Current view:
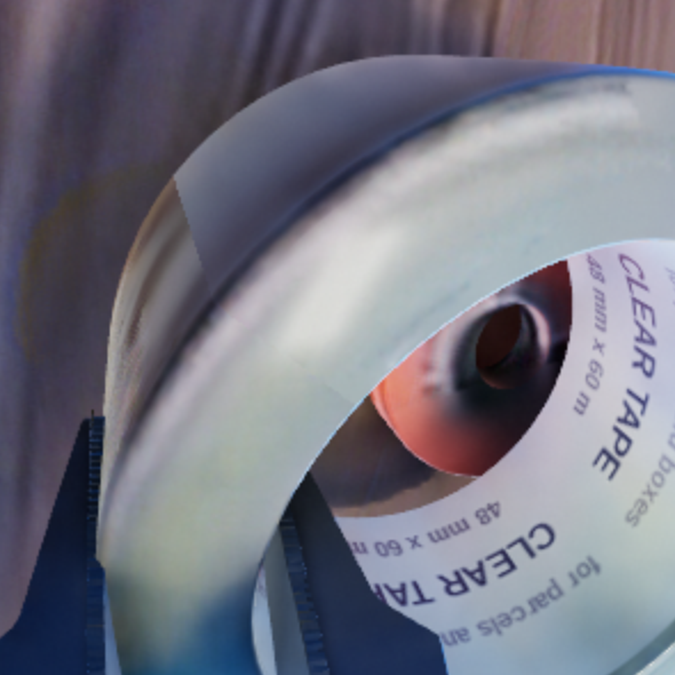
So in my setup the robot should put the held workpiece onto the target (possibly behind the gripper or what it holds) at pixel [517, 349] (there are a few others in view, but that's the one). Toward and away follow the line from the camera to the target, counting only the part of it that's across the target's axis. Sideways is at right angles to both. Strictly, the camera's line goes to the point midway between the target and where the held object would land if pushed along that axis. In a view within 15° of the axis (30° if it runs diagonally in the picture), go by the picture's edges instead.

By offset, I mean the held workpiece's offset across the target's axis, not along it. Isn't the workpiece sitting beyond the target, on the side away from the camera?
No
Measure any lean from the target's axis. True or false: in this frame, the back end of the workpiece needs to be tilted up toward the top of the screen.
True
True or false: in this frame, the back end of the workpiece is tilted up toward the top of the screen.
False
